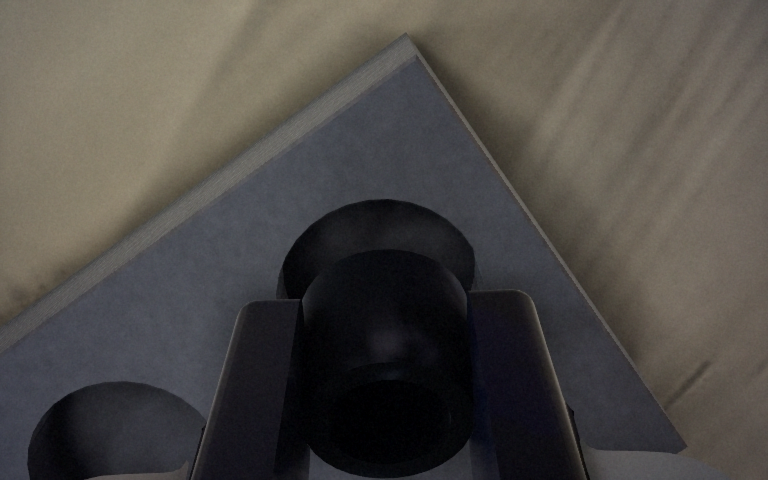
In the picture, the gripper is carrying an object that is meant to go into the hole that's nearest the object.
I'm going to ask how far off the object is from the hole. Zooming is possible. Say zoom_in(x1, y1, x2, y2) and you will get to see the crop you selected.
zoom_in(180, 60, 600, 480)
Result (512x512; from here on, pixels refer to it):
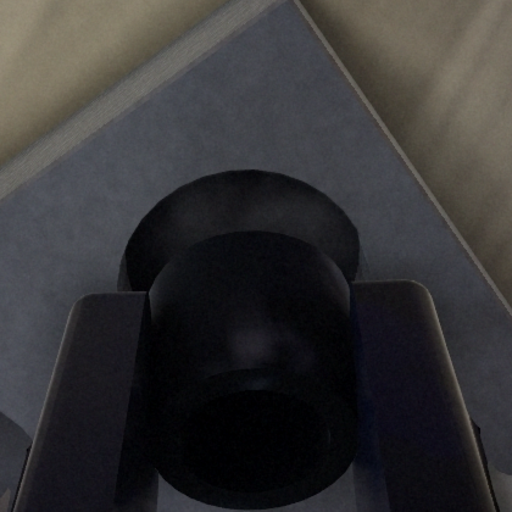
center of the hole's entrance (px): (244, 291)
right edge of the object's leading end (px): (352, 306)
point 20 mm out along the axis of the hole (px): (249, 383)
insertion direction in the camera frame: [-0.03, -0.33, 0.94]
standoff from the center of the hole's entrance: 4 mm
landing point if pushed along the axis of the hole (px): (248, 297)
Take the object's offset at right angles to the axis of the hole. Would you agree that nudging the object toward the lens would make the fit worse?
No
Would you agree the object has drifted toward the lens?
No
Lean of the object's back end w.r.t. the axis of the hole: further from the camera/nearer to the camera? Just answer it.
further
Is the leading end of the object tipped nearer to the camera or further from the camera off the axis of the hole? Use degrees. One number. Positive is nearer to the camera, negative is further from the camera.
18
